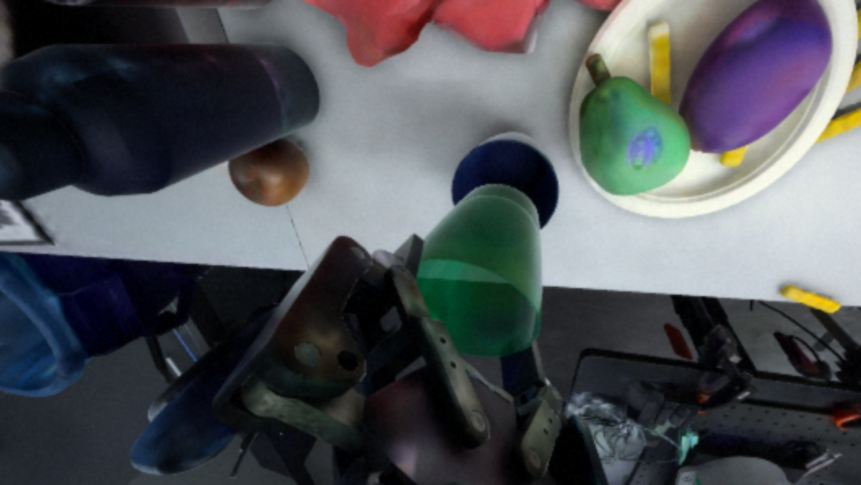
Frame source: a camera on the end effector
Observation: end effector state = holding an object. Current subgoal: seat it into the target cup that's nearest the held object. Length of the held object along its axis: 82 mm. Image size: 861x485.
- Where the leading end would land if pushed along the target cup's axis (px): (505, 195)
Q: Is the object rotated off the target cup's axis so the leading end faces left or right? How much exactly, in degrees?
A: Right, 3°
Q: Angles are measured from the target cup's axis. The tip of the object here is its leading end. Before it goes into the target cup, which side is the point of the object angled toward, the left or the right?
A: It's angled toward the right.
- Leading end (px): (499, 217)
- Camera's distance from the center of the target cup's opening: 27.5 cm
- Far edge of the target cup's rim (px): (492, 239)
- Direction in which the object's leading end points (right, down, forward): [0.26, -0.73, 0.63]
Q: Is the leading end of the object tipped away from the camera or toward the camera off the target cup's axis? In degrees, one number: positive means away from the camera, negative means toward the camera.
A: -14
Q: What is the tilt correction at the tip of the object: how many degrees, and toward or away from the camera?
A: 14° away from the camera
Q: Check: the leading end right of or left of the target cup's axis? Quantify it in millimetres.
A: Right, 1 mm
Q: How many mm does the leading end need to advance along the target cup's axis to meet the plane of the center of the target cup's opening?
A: Unclear at this size: roughly 15 to 43 mm. A closer look would help.
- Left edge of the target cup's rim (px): (453, 182)
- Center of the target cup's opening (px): (504, 195)
